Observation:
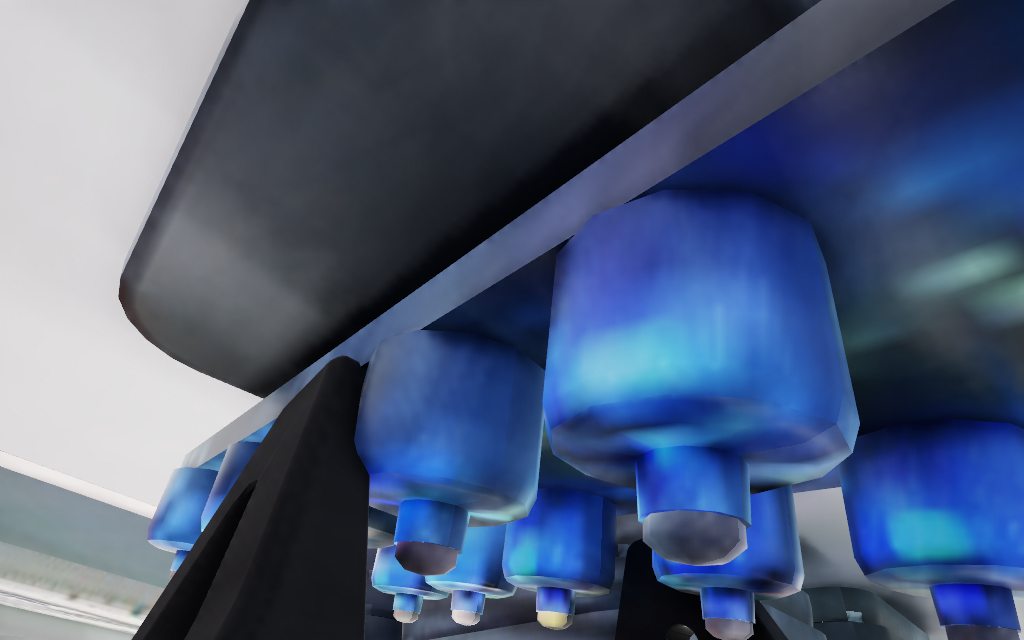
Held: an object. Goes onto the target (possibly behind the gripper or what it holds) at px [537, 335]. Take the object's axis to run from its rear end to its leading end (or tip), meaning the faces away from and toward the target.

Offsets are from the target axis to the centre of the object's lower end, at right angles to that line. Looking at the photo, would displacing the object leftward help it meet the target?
Yes

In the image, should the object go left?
Yes

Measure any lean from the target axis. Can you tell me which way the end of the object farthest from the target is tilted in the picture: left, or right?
Left

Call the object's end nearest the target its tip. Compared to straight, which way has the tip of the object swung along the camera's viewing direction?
Toward the camera

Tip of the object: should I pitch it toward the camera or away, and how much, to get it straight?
Away, 9°

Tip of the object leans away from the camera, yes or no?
No
